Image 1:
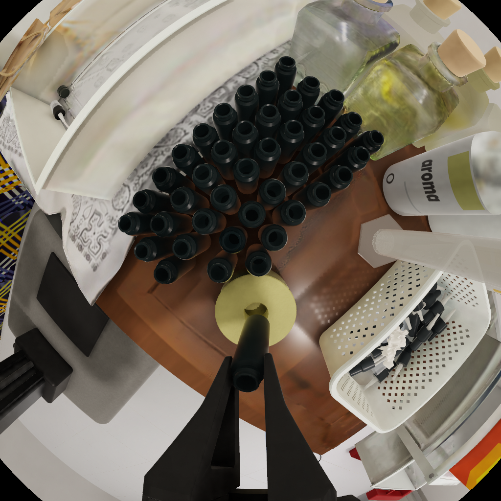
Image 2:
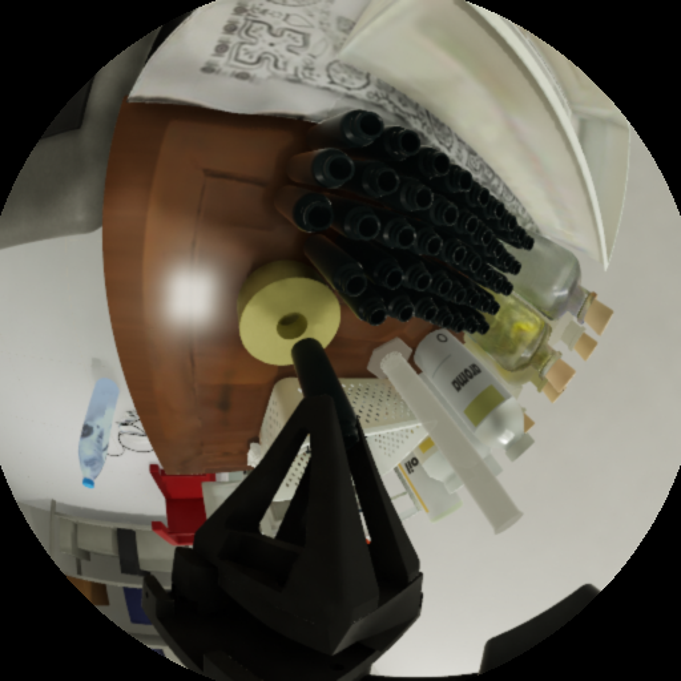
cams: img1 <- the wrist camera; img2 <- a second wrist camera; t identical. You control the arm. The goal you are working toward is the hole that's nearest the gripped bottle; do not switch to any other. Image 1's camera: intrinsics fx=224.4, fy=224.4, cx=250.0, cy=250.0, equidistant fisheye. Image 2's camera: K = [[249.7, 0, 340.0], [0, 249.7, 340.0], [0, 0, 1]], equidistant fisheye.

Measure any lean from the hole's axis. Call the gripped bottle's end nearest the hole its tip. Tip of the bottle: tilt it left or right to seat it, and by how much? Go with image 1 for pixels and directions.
Left by 6.1°
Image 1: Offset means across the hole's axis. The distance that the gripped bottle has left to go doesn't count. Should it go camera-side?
No.
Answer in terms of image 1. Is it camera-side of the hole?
Yes.
